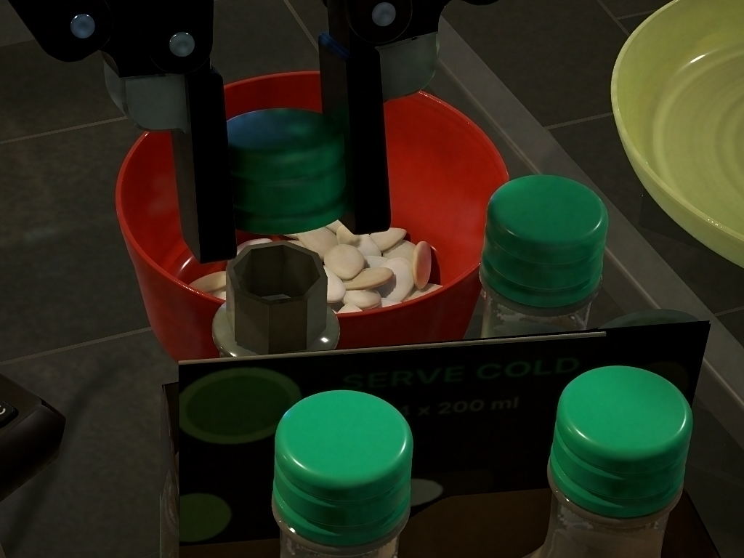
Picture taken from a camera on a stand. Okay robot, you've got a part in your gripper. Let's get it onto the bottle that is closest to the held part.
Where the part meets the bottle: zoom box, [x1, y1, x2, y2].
[150, 120, 430, 400]
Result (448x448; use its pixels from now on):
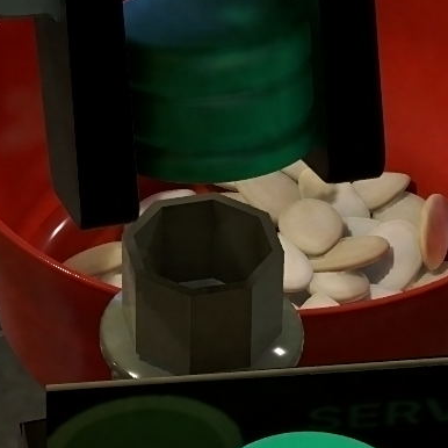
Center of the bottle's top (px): (202, 242)
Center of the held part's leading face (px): (212, 143)
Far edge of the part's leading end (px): (215, 102)
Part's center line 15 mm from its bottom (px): (203, 30)
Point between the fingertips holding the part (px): (213, 175)
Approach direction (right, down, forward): [-0.04, 0.76, 0.64]
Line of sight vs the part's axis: 66.4 degrees
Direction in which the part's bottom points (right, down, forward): [0.05, 0.90, 0.43]
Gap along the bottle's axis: 1.9 cm
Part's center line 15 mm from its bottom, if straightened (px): (214, 45)
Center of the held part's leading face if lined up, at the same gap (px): (204, 124)
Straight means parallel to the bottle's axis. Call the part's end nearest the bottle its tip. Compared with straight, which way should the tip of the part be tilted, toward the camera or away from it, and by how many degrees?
Away from the camera, 14.6°
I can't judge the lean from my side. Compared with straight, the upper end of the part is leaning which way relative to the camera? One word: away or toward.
away
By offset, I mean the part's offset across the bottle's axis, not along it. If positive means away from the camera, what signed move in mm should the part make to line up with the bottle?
+4 mm
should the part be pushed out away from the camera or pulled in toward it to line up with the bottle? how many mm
pushed out away from the camera, 4 mm
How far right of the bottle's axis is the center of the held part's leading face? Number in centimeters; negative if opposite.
0.1
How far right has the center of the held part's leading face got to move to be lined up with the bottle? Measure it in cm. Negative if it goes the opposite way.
-0.1
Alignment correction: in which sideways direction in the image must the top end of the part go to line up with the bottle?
Right
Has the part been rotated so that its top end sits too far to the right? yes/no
no
